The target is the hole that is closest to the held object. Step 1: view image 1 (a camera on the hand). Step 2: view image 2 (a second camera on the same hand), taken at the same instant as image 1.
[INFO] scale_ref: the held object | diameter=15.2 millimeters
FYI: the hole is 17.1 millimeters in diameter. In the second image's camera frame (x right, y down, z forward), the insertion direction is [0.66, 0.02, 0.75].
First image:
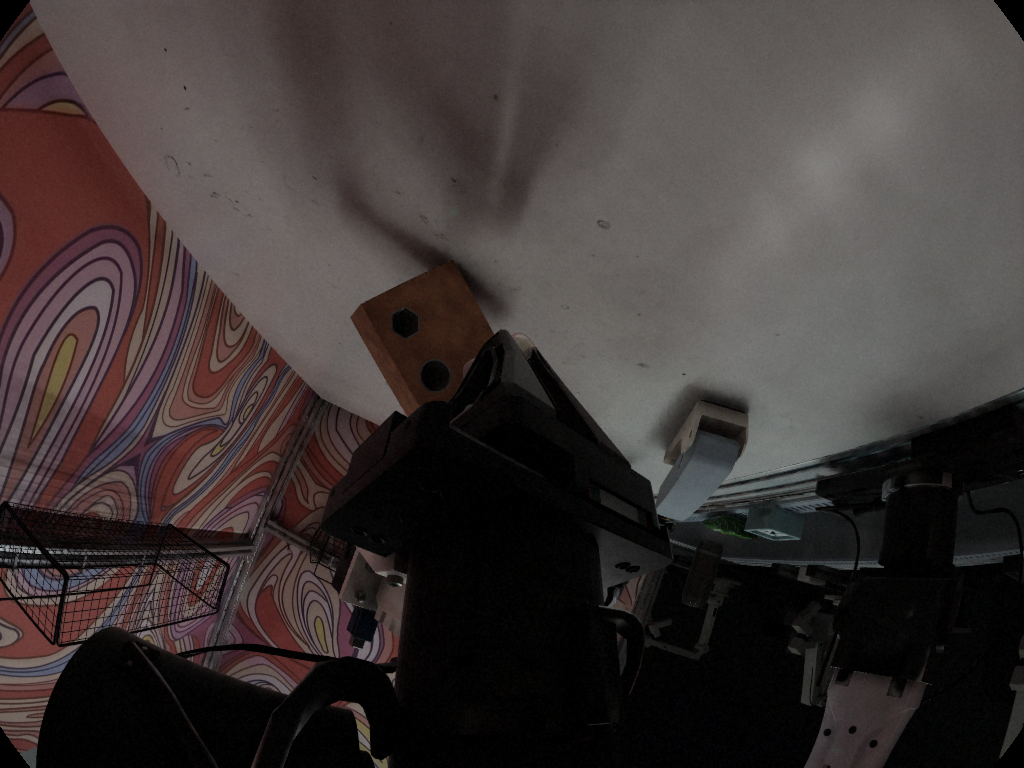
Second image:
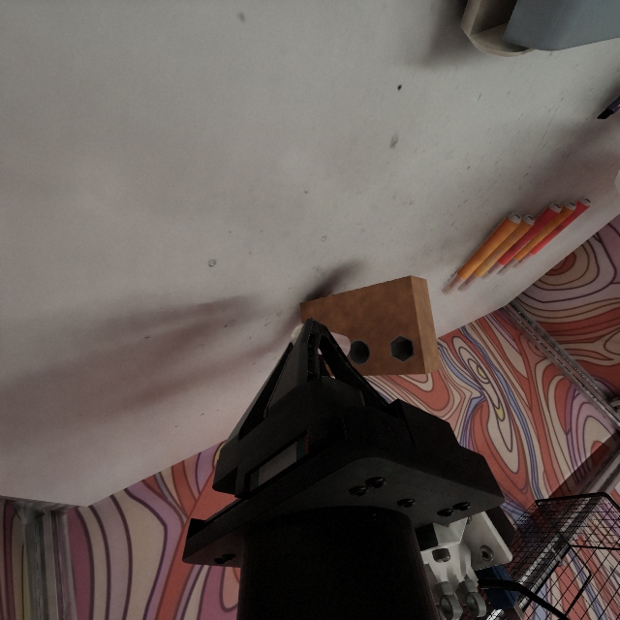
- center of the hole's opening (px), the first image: [435, 375]
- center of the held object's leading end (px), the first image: [475, 375]
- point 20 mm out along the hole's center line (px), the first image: [450, 371]
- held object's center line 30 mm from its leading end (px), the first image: [514, 353]
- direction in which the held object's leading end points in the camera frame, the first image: [-0.65, 0.31, 0.70]
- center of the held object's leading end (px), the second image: [341, 347]
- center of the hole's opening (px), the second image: [358, 352]
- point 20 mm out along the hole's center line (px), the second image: [343, 354]
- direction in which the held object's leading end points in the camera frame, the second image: [0.74, 0.25, 0.63]
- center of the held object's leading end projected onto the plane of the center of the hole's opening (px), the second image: [366, 344]
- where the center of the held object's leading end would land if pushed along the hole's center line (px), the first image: [449, 382]

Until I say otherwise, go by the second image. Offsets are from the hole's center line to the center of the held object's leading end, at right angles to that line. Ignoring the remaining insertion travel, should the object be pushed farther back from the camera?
Yes.

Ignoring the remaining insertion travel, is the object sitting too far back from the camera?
No.

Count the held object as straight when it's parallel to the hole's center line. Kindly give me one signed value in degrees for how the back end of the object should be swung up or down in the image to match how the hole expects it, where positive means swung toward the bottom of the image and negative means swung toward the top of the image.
+15°

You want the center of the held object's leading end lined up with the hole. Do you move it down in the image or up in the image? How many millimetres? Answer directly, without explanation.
down, 5.1 mm

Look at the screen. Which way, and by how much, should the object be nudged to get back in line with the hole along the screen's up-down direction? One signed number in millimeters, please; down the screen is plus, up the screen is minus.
+5.1 mm

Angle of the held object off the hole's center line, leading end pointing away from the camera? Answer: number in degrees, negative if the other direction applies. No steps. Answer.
-5
